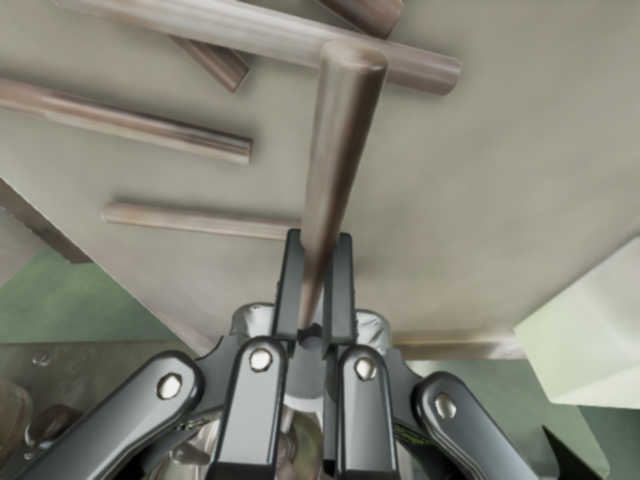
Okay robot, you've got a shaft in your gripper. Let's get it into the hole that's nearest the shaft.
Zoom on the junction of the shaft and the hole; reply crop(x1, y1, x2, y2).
crop(250, 260, 350, 360)
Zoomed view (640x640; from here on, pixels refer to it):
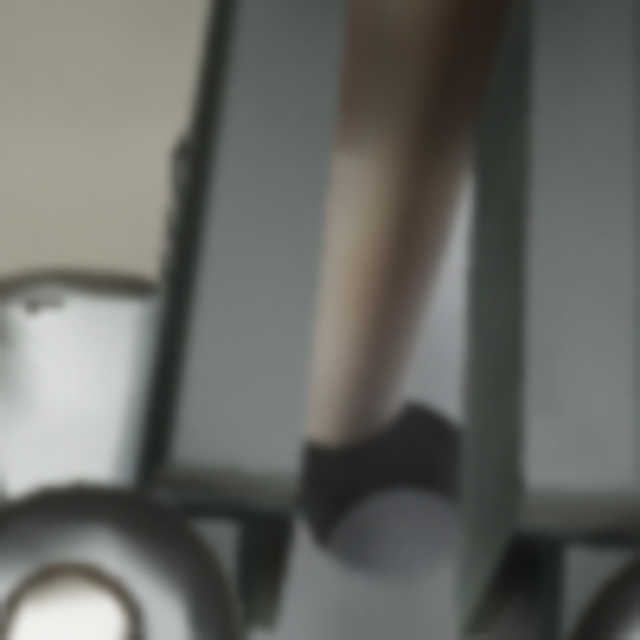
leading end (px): (335, 378)
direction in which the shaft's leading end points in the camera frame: [-0.13, 0.60, 0.79]
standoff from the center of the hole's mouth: 11 mm
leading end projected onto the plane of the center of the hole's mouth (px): (346, 439)
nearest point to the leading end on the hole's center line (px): (380, 424)
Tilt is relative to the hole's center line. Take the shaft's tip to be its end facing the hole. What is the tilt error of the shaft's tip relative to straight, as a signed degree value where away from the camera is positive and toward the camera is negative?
+10°
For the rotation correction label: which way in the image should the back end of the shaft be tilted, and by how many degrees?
Left, 8°
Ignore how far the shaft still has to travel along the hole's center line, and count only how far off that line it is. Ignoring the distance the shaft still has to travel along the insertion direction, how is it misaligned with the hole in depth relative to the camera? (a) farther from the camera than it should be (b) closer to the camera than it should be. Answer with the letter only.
a
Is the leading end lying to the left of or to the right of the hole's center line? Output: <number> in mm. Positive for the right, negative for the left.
-3
